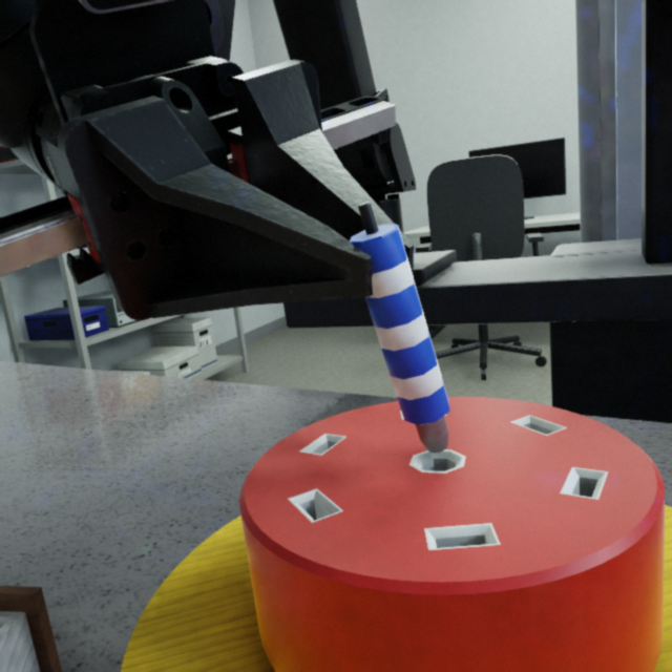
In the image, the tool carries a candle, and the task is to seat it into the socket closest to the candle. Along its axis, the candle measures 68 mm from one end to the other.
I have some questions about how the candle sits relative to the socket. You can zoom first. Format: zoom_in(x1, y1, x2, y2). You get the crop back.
zoom_in(330, 340, 490, 500)
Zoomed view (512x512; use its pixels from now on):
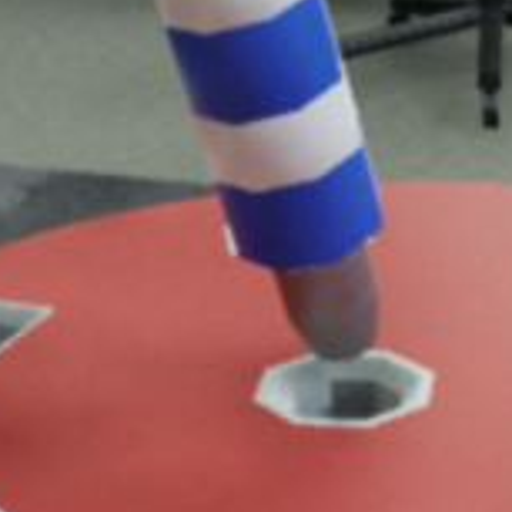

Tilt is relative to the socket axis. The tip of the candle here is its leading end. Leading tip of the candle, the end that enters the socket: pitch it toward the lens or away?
Toward the lens

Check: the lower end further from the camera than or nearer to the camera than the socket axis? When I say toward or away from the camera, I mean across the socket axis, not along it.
further

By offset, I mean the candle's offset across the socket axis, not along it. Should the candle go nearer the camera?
Yes
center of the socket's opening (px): [343, 387]
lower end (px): [345, 343]
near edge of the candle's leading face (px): [348, 365]
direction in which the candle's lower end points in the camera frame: [0.31, 0.89, 0.34]
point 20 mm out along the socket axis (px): [325, 153]
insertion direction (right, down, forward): [0.11, 0.97, 0.21]
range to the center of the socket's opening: 16.0 cm
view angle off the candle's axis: 57°
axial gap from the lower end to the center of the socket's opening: 1.7 mm
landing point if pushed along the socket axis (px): [346, 361]
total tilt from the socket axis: 14°
